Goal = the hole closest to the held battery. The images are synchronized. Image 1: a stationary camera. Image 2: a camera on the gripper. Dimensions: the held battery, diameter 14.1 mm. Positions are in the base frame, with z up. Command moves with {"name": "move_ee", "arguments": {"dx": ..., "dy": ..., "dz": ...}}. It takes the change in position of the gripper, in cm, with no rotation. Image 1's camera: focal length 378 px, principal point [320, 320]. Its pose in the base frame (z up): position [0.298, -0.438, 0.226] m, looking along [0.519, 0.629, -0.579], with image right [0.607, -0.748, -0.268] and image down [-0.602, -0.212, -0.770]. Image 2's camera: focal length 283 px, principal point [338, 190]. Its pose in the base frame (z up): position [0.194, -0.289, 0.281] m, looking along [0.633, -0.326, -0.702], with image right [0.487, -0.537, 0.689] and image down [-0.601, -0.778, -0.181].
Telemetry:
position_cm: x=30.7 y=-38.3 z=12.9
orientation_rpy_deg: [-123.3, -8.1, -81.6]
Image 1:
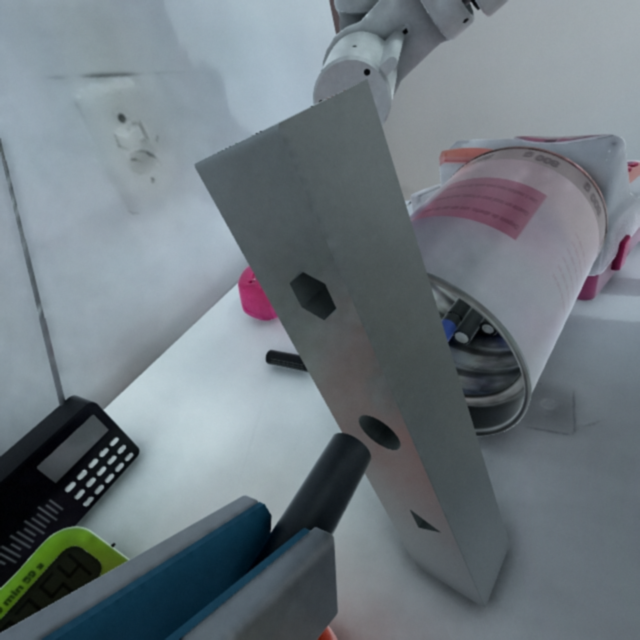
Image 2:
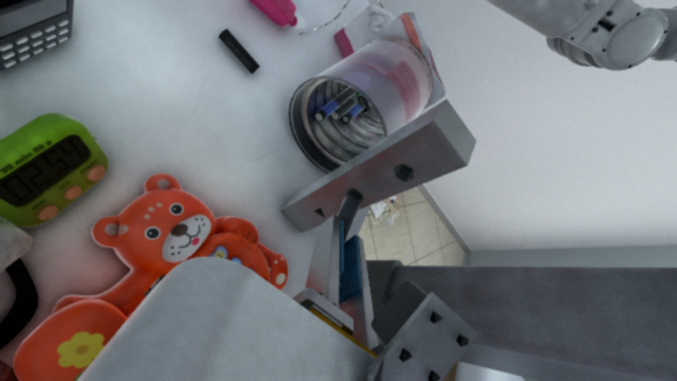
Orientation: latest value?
[-123.3, -8.1, -81.6]
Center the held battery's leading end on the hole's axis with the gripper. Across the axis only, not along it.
{"name": "move_ee", "arguments": {"dx": 0.0, "dy": -0.2, "dz": -0.6}}
